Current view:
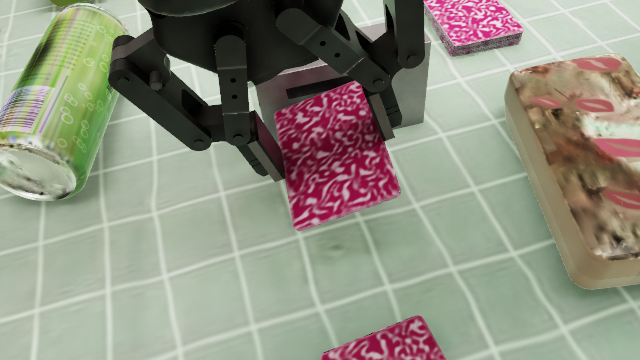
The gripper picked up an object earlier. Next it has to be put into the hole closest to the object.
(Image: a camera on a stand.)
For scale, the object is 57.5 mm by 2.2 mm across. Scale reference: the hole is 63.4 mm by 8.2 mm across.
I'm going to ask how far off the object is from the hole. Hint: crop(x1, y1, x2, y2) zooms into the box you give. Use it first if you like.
crop(170, 0, 430, 260)
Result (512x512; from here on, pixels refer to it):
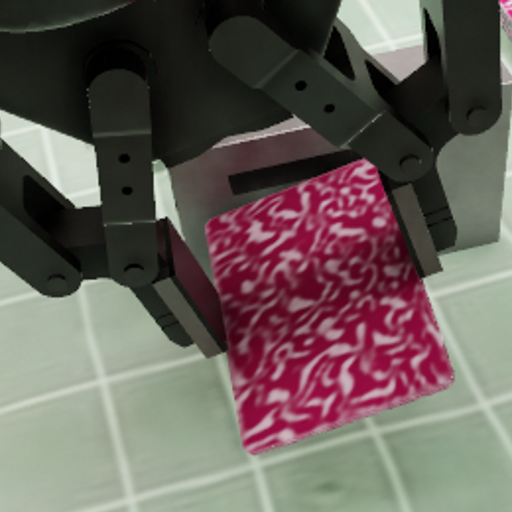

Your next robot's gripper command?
Swing the object's rear end 4° right, pivoting on its leading end. Turn it 15° clockwise, as seen from its rear end. Move the object 14 mm right. Then guide it straight in.

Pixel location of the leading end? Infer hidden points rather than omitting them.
(291,187)

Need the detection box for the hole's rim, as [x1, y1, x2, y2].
[227, 130, 429, 196]

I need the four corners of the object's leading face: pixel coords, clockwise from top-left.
(206,217), (375,151), (377,156), (209,222)

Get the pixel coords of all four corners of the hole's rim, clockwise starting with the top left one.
(227,175), (429,130), (429,152), (231,196)

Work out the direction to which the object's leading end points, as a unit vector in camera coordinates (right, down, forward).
[-0.17, -0.77, 0.62]

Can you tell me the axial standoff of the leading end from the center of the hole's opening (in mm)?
3 mm

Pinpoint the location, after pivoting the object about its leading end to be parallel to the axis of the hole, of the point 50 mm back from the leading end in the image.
(334,302)

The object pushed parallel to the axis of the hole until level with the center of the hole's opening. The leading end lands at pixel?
(289,180)
